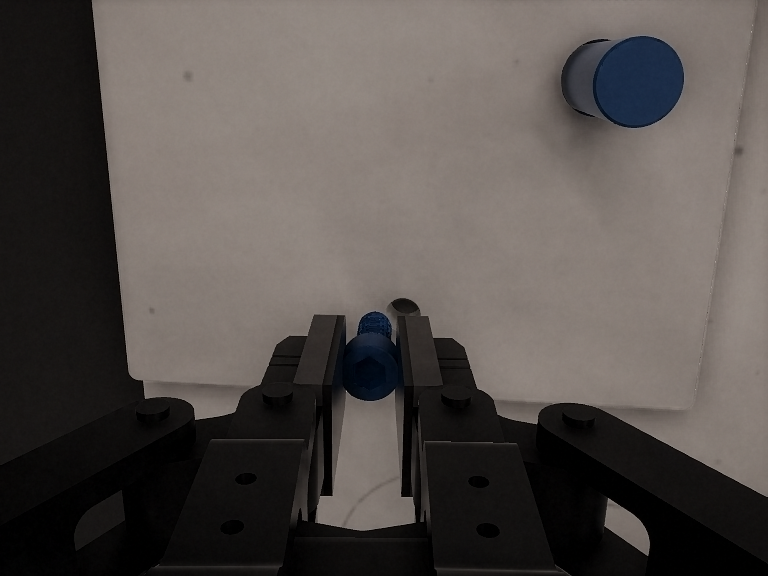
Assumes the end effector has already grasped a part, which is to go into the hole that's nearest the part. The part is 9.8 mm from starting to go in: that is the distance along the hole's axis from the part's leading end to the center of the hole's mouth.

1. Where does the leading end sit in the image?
(375, 327)
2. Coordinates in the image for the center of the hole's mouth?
(402, 315)
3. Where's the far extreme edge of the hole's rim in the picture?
(398, 331)
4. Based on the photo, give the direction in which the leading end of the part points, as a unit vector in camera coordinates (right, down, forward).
[0.03, -0.29, 0.96]
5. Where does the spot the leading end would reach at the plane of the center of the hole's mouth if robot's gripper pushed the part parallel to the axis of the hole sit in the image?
(379, 314)
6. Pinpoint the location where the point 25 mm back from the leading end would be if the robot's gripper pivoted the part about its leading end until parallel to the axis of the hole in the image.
(362, 368)
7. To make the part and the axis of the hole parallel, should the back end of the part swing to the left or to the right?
Left
